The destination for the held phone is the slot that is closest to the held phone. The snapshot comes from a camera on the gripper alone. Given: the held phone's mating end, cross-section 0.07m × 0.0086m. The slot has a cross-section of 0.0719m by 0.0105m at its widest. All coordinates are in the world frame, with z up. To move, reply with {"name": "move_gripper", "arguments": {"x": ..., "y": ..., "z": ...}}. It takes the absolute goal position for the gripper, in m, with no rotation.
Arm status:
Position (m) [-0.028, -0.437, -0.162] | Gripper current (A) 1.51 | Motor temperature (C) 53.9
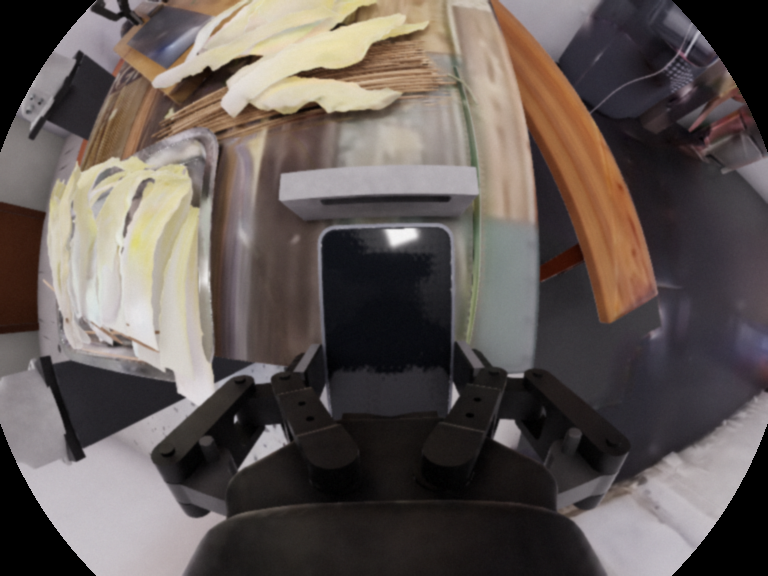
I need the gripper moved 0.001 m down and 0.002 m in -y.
{"name": "move_gripper", "arguments": {"x": -0.028, "y": -0.439, "z": -0.163}}
